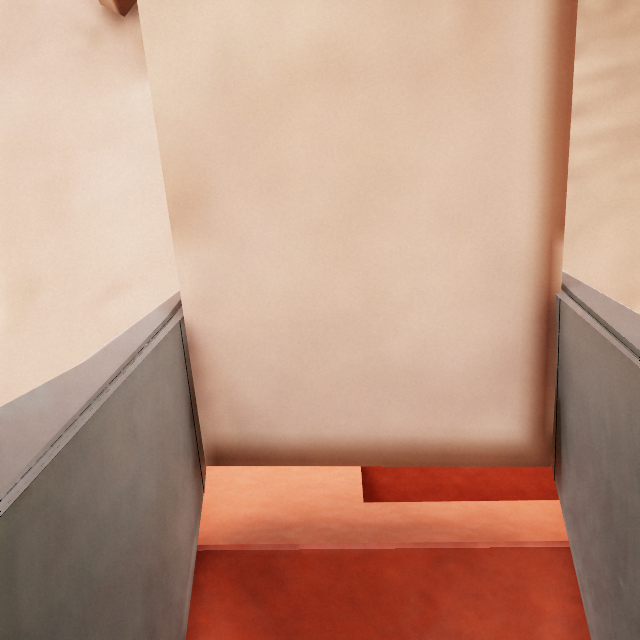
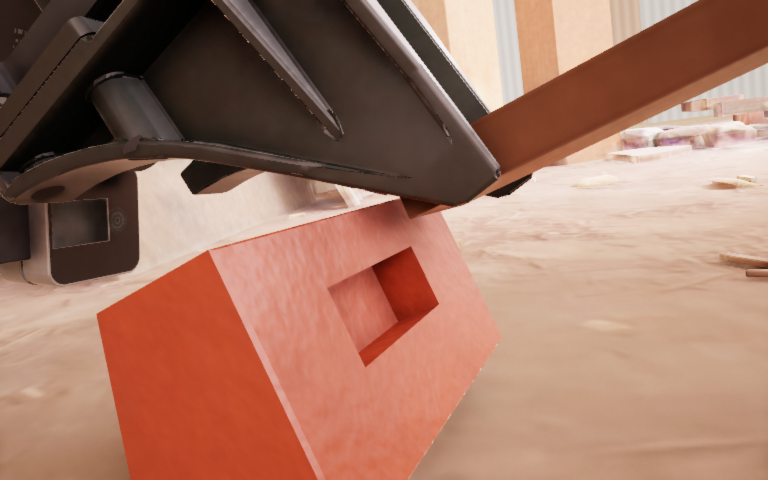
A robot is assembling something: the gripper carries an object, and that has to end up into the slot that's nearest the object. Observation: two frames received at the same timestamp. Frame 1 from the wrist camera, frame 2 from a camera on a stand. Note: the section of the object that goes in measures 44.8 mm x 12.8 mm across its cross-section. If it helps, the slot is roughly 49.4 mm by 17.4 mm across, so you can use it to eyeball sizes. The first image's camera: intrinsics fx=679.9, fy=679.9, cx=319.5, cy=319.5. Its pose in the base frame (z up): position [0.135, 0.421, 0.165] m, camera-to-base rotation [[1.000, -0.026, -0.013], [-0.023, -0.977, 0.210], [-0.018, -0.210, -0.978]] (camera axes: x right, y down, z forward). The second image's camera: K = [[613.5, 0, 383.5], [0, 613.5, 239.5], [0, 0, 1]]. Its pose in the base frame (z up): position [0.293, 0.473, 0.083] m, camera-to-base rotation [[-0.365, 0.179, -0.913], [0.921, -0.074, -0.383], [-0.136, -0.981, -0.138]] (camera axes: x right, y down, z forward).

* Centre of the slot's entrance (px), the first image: [511, 479]
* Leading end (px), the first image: [375, 454]
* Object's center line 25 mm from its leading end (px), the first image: [367, 268]
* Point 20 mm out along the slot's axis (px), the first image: [513, 360]
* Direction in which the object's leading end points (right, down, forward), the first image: [0.05, 0.99, 0.12]
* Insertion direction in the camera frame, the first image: [0.03, 0.99, 0.14]
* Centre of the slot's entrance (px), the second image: [391, 297]
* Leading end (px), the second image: [427, 190]
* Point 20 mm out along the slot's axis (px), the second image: [466, 263]
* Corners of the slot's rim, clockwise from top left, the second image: [327, 287], [411, 246], [439, 304], [365, 367]
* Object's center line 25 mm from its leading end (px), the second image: [515, 146]
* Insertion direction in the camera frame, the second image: [-0.82, 0.41, 0.41]
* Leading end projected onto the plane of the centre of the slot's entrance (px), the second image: [390, 209]
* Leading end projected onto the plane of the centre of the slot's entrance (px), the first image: [376, 536]
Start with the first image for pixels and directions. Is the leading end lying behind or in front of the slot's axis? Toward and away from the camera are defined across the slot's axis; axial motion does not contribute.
In front
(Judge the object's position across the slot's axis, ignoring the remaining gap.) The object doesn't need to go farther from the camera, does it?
Yes, it does.
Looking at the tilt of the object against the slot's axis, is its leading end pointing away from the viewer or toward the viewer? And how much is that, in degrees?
1° toward
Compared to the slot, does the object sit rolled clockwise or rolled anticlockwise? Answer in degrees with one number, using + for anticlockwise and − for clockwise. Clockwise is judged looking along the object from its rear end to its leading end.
-2
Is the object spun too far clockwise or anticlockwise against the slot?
clockwise
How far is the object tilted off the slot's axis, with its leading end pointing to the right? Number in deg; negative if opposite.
1
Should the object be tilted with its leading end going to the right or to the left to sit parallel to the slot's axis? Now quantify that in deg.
1° left
